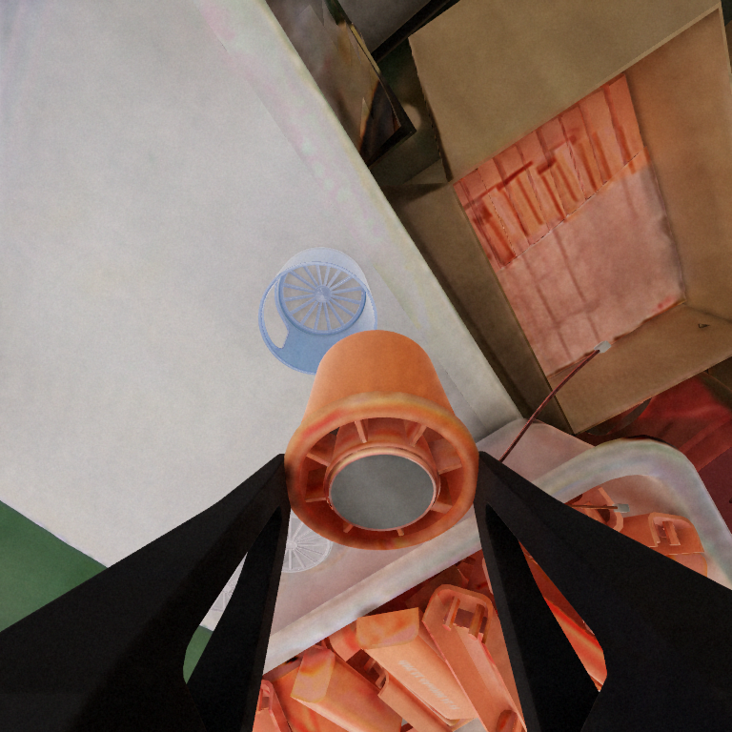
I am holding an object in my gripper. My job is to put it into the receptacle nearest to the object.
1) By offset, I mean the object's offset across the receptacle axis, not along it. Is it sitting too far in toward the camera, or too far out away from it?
Too far out away from it

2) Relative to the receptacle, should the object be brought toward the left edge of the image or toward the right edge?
It should be brought toward the left edge.

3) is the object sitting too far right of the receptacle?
yes

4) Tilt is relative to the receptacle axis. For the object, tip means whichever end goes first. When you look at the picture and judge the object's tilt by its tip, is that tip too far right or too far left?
The tip is too far right.

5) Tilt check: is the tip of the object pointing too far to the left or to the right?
right

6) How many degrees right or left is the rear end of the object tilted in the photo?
3° left.

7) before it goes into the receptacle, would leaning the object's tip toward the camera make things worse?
yes

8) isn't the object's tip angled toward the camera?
yes
